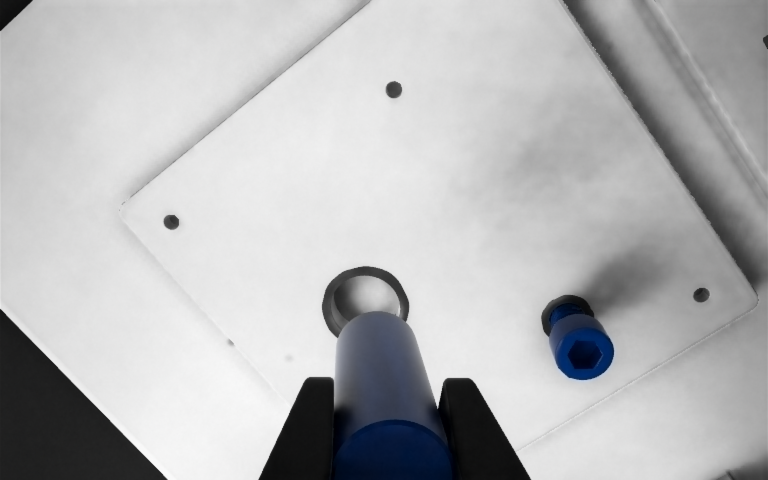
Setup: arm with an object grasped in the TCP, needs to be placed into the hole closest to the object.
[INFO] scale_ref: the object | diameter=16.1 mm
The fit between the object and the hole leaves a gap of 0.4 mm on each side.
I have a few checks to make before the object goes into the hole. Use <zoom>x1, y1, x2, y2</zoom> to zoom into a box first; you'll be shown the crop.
<zoom>170, 70, 580, 480</zoom>
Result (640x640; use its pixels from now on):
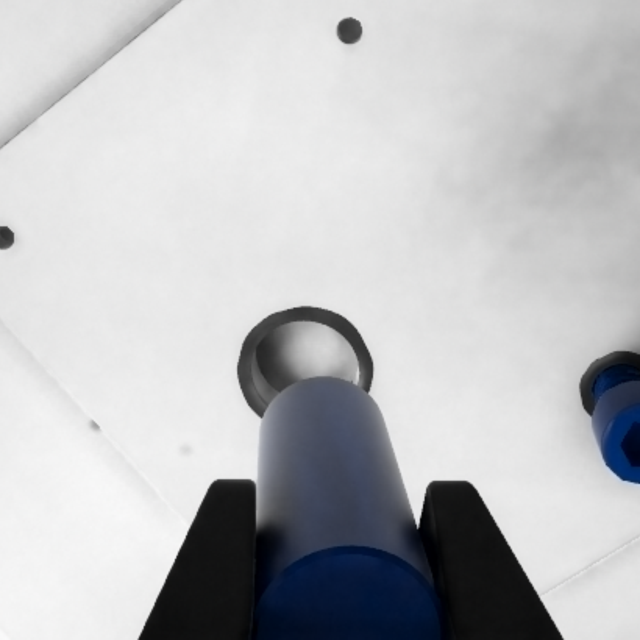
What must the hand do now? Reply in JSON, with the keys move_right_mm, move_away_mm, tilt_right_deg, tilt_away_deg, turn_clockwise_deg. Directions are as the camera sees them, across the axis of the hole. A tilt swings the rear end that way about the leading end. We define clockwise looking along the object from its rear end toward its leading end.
{"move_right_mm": -3.8, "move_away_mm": 6.4, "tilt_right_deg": -5, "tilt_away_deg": 8, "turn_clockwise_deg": 0}
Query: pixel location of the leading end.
(322, 436)
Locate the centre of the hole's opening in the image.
(304, 371)
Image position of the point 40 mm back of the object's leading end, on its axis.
(341, 586)
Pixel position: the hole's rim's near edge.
(312, 321)
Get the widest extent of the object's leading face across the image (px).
128 px
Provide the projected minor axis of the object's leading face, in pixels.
121 px
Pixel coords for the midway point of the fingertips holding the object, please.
(323, 507)
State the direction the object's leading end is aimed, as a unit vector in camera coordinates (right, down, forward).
[-0.05, -0.18, 0.98]
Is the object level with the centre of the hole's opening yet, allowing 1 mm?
no
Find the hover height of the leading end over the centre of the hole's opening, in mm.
34 mm
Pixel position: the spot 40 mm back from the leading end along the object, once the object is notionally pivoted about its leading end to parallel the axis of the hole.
(298, 636)
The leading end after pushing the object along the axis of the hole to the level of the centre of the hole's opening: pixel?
(334, 337)
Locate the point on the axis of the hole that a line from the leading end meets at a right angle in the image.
(286, 477)
